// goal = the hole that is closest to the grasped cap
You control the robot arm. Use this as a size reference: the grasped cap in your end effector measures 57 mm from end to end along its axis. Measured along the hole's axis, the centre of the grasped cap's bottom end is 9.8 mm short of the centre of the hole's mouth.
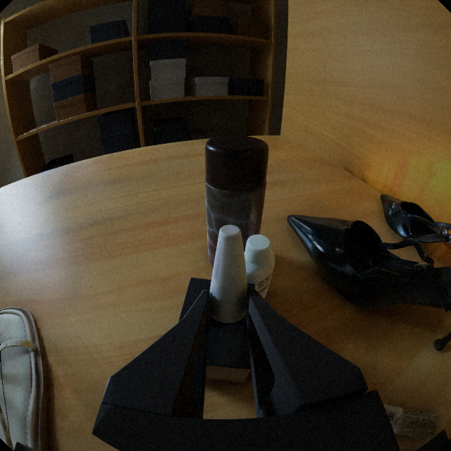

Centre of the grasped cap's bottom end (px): [227, 308]
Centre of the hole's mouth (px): [218, 311]
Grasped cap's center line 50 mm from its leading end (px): [229, 242]
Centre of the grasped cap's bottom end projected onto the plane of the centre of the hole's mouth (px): [227, 315]
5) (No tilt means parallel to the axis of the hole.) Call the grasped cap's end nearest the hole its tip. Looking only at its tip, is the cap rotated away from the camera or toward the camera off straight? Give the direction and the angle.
Toward the camera, 4°
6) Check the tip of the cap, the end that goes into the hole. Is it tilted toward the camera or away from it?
Toward the camera
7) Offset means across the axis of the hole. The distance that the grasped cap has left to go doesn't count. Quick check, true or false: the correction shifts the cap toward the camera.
False
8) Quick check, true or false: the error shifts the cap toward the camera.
True
